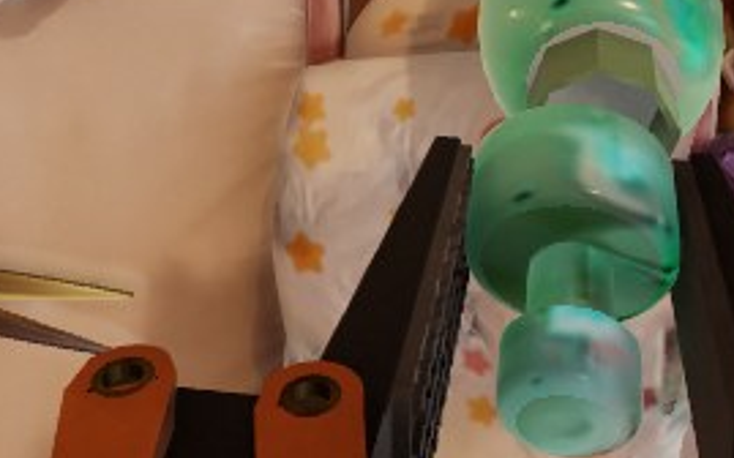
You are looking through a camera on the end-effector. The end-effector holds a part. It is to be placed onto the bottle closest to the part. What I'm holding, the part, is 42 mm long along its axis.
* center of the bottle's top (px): (602, 134)
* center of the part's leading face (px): (572, 175)
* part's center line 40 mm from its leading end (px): (568, 410)
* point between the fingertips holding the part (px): (571, 208)
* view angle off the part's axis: 48 degrees
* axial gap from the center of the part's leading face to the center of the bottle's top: 14.2 mm
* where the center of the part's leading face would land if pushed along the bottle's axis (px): (572, 125)

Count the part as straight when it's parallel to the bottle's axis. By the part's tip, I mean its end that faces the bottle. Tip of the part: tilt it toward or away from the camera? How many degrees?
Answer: Away, 10°

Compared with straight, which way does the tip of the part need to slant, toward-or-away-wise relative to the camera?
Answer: Away from the camera

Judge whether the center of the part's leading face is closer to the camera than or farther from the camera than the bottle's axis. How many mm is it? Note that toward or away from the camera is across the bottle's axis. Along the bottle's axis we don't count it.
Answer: closer, 1.9 mm

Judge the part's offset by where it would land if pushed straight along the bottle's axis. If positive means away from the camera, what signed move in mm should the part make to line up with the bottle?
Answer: +1.9 mm
